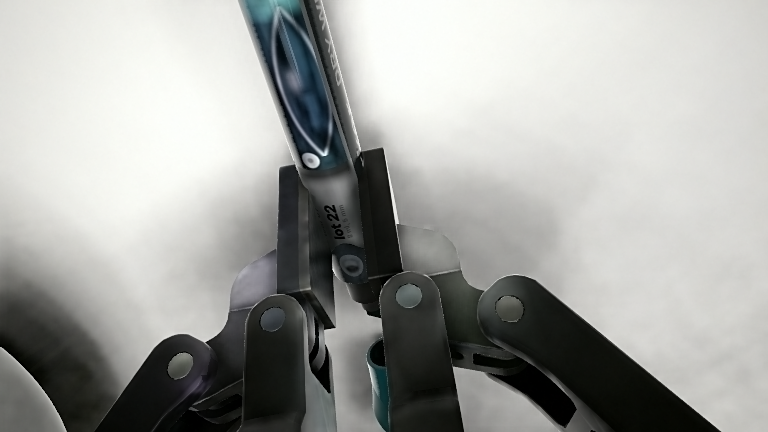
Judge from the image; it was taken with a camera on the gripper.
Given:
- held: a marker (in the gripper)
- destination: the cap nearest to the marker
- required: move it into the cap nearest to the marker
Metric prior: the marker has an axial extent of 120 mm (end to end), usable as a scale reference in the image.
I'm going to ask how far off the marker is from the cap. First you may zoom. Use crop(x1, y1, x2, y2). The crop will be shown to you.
crop(230, 210, 440, 420)
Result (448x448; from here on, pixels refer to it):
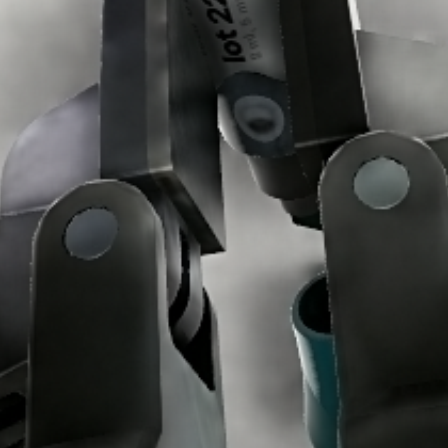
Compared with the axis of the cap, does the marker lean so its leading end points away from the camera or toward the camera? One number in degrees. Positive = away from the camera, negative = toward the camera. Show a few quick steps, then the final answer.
Leading end at (318, 223)
30 mm back along its center line: (275, 82)
If it were straight, that would be at (265, 57)
The difference has a component of 23.0 px toward the camera
At about 3.73 px/mm, that's 23.0 / 3.73 = 6.2 mm
Its back end leans asin(6.2 / 30) = 12° that way, so its leading end points away from the camera
Answer: 12
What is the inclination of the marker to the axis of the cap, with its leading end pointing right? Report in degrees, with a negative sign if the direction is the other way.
-1
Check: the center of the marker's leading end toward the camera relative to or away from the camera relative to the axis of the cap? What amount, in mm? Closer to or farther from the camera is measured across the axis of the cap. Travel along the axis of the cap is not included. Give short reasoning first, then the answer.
Leading end at (318, 223), cap at (339, 301)
Gap along the axis ≈ 18.2 mm
Pushed straight in, it lands at (345, 310)
Its miss has a component of 10.3 px toward the camera
Scale that way ≈ 4.42 px/mm
Offset = 10.3 / 4.42 = 2.3 mm
Answer: 2.3 mm toward
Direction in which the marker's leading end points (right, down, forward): [0.18, 0.75, 0.64]
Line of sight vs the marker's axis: 40°
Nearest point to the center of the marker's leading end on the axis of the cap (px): (311, 214)
